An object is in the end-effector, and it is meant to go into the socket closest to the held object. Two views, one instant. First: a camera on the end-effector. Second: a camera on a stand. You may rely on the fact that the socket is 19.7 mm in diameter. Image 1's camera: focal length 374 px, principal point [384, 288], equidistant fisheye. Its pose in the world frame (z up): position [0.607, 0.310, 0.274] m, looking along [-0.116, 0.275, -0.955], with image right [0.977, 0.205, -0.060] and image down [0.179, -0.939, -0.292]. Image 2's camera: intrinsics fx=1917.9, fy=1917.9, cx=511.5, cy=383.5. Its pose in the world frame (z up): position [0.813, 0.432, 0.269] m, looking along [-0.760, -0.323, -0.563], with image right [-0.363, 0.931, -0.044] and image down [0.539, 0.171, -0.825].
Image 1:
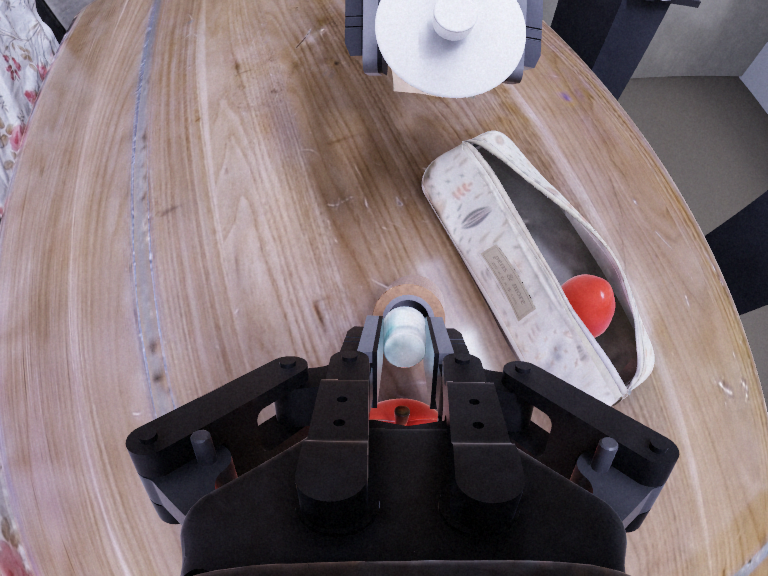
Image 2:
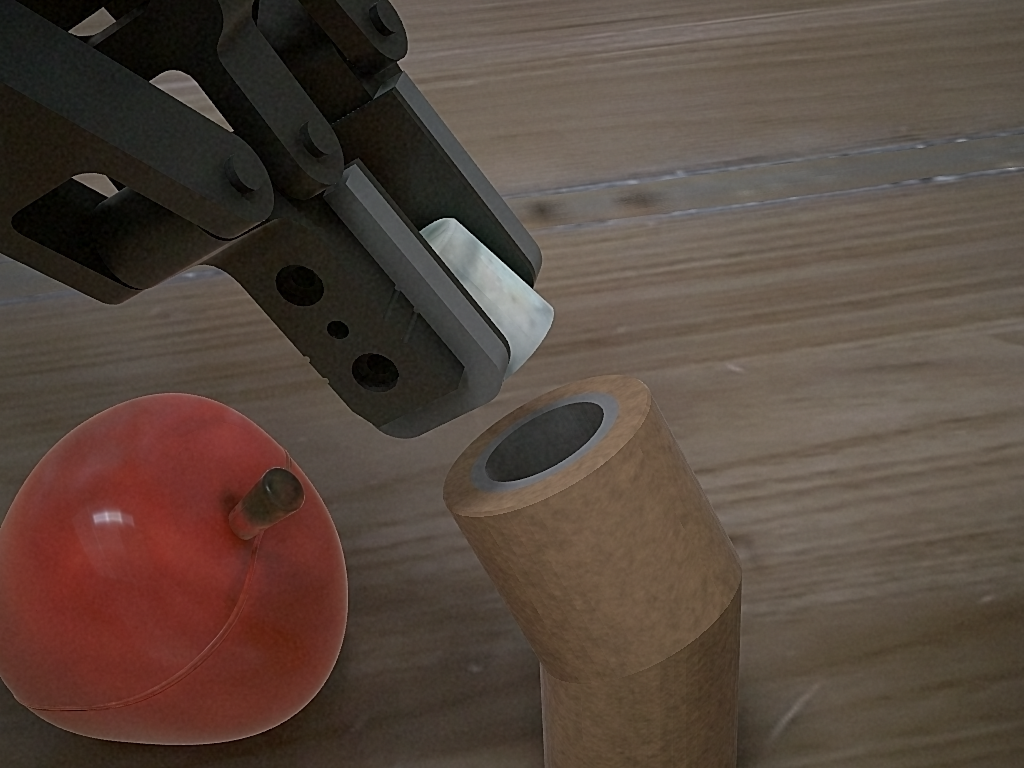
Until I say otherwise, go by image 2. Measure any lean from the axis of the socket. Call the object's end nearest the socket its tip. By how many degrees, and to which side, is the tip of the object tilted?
14° to the right
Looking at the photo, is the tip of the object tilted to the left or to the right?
To the right.
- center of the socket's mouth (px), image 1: [408, 320]
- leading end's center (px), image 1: [404, 326]
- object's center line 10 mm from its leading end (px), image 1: [404, 337]
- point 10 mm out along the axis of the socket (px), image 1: [406, 326]
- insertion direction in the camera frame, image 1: [0.15, -0.17, 0.97]
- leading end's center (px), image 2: [505, 351]
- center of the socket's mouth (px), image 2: [544, 441]
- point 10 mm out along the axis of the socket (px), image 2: [512, 386]
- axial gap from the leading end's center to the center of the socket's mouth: 15 mm
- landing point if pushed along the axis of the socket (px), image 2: [554, 436]
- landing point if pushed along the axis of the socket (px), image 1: [407, 317]
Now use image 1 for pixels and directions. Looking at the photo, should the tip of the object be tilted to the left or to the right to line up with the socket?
To the right.
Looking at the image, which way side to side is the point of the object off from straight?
Left
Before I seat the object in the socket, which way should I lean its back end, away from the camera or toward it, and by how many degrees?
Toward the camera, by 11 degrees.
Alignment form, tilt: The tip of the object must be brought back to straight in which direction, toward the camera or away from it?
The tip must be brought back 11° away from the camera.
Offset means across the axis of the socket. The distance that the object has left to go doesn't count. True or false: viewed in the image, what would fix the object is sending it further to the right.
True
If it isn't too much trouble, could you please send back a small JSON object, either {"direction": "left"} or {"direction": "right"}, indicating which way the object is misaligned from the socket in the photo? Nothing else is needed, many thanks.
{"direction": "left"}
